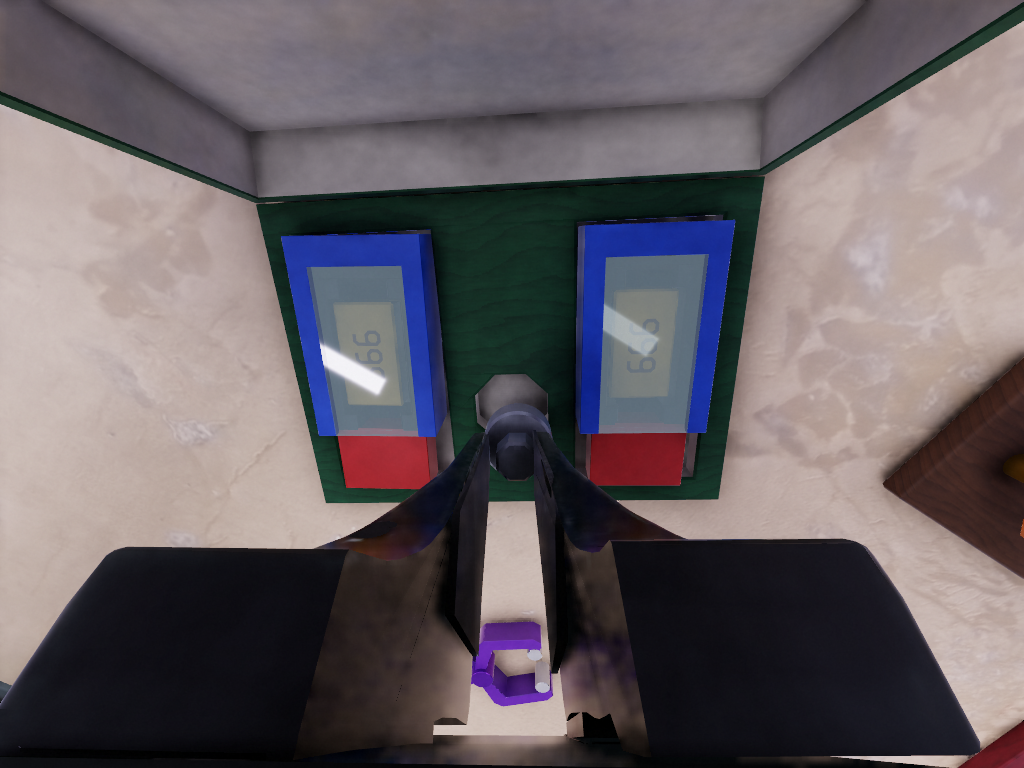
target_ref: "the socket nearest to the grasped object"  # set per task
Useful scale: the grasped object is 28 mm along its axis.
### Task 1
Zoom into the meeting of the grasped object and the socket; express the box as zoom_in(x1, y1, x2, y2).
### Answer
zoom_in(420, 300, 630, 510)
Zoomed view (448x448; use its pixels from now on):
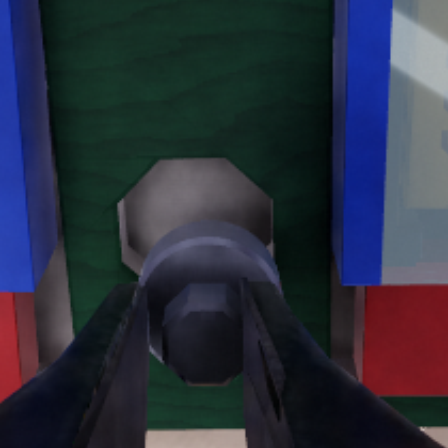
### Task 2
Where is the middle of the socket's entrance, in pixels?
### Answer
(195, 233)
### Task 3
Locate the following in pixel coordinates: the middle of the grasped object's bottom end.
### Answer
(209, 286)
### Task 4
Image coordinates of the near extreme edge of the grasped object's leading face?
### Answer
(216, 218)
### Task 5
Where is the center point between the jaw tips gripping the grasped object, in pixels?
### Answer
(204, 270)
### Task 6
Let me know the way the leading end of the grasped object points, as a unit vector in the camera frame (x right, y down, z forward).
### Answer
[0.03, -0.22, 0.97]
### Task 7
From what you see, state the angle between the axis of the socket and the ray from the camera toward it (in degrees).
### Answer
24°
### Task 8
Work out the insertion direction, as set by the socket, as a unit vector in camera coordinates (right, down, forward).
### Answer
[0.05, -0.34, 0.94]
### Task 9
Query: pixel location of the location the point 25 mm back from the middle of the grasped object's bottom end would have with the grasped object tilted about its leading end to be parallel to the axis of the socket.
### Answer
(204, 357)
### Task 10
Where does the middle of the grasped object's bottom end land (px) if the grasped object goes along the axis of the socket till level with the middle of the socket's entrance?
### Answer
(210, 274)
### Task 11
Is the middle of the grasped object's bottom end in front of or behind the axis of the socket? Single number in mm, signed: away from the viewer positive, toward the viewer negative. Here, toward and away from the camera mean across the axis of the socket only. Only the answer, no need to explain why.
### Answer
8.1
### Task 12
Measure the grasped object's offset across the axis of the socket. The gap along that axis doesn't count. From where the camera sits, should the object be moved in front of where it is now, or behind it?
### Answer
in front
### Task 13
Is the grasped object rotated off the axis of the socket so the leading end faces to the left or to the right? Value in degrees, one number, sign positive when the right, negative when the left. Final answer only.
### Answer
0
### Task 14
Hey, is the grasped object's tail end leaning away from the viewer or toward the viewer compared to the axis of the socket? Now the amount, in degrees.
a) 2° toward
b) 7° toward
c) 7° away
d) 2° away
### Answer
b
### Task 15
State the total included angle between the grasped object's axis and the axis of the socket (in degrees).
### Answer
7°
